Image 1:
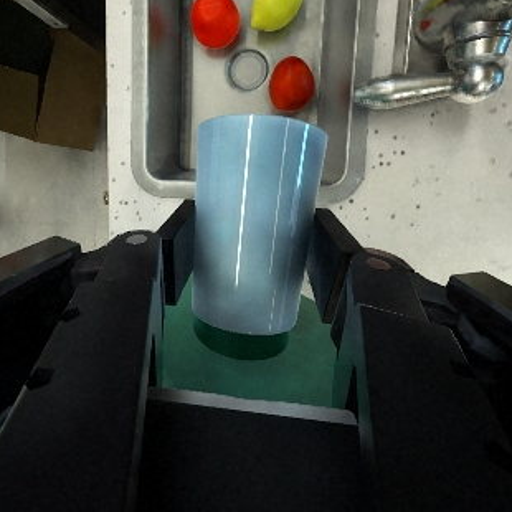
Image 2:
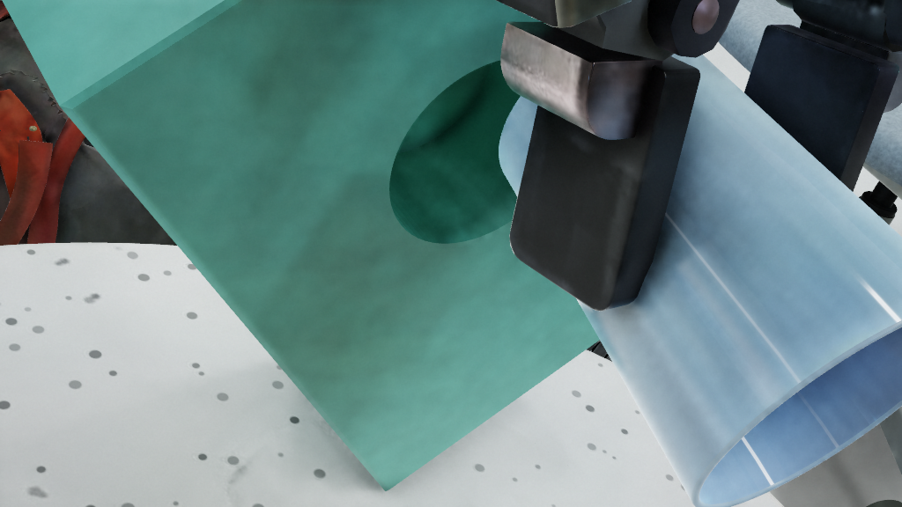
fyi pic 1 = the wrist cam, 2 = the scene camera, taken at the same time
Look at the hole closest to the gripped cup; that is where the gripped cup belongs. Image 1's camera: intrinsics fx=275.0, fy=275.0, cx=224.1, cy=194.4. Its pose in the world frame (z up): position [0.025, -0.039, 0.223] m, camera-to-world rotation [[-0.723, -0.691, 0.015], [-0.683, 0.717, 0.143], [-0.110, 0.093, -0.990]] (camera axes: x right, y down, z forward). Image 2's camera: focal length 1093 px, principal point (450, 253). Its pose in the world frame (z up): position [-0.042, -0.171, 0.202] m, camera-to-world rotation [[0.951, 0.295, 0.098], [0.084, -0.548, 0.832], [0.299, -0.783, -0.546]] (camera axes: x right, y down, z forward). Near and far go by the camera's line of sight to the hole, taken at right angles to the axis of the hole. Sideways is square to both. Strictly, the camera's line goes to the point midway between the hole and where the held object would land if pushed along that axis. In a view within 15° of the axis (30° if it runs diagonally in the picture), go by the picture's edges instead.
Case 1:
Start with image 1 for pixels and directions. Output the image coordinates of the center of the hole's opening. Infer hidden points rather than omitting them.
(240, 327)
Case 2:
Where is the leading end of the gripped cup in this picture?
(242, 312)
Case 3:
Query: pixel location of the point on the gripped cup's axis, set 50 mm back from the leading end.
(256, 178)
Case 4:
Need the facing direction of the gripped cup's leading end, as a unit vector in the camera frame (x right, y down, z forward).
[-0.11, 0.99, -0.06]
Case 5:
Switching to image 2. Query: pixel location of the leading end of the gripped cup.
(591, 106)
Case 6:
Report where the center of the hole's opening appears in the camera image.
(488, 155)
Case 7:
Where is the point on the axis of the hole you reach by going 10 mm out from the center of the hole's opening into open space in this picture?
(515, 184)
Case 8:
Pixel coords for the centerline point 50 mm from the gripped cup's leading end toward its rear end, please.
(768, 328)
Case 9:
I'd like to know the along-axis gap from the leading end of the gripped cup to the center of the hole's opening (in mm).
19.8 mm
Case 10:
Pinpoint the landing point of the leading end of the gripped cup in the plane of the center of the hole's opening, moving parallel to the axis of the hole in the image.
(529, 49)
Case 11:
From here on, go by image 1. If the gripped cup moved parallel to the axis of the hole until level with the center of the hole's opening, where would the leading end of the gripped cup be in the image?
(236, 362)
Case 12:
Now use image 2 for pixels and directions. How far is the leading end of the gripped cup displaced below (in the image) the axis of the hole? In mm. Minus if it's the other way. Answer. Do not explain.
-19.6
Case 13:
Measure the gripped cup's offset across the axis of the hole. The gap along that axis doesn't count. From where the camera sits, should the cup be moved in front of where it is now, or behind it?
behind
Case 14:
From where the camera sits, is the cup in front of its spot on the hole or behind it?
in front
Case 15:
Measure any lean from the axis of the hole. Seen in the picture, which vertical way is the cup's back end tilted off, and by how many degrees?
Down, 7°
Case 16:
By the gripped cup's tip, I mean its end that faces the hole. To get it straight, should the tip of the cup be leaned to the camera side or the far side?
Lean it 6° to the far side.
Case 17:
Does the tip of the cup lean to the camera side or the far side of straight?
It leans to the camera side, by 6°.
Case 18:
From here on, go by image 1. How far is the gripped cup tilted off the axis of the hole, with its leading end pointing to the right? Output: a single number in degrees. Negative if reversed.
1
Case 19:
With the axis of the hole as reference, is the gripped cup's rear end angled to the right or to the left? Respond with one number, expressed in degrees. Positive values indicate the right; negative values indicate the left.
-1
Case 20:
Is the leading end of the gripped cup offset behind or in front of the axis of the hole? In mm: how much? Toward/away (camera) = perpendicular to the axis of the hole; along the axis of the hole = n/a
in front, 23.4 mm
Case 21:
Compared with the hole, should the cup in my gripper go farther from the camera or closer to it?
It should go farther from the camera.
